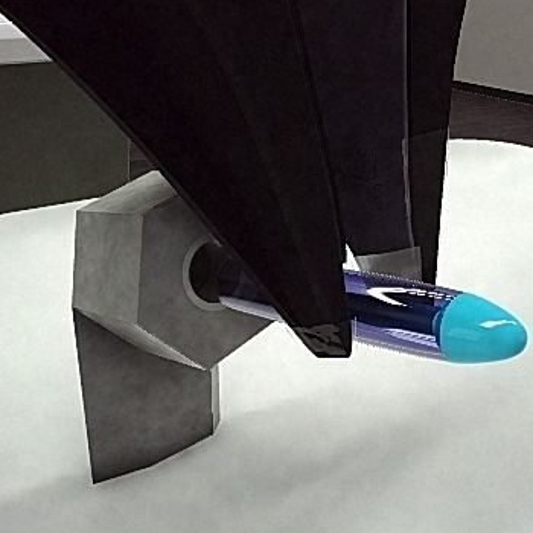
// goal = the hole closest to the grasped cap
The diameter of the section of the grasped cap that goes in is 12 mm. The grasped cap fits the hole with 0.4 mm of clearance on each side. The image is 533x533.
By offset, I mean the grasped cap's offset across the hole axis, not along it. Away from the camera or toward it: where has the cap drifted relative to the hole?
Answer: Away from it
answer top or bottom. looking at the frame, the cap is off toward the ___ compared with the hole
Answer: bottom
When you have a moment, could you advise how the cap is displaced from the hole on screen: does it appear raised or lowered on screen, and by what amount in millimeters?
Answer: Lowered, 1.1 mm
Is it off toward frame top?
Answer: No
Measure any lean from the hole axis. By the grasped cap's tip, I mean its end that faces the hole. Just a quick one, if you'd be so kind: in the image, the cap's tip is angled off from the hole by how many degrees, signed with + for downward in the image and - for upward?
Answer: -2°
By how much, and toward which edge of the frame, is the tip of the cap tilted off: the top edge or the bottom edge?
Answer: 2° toward the top edge
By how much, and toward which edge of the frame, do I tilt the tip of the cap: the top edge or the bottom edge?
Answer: 2° toward the bottom edge
